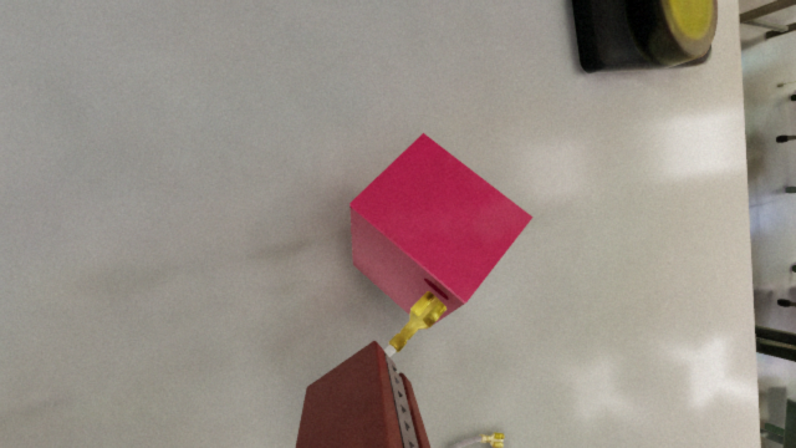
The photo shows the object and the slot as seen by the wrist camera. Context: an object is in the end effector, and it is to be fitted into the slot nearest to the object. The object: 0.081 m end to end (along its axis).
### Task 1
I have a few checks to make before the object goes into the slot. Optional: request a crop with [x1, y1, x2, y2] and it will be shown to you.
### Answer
[370, 270, 500, 400]
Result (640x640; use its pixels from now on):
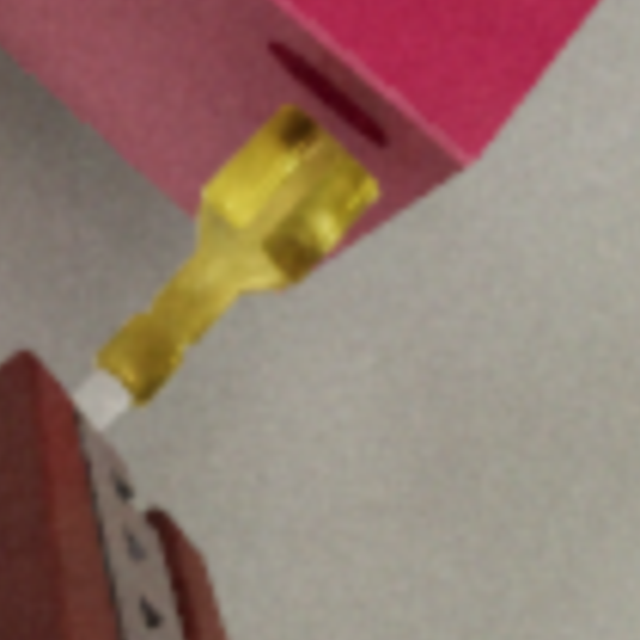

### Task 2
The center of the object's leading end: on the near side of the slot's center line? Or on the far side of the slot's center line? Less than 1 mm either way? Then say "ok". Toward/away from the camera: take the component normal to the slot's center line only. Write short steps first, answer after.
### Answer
Leading end at (337, 140), slot at (328, 93)
Gap along the axis ≈ 1.7 mm
Pushed straight in, it lands at (355, 117)
Its miss has a component of 0.5 px to the far side
Scale that way ≈ 5.13 px/mm
Offset = 0.5 / 5.13 = 0.1 mm
Final answer: ok

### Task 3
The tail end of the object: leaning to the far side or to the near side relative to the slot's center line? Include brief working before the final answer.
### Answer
If it were straight, the object would be seen about 74° from end-on
It's seen about 65° from end-on
Its tail end leans 74 - 65 = 9° to the near side, so its leading end points to the far side
Final answer: near side
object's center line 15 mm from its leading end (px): (166, 344)
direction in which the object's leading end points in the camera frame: [0.64, -0.60, 0.48]
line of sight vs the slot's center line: 73°
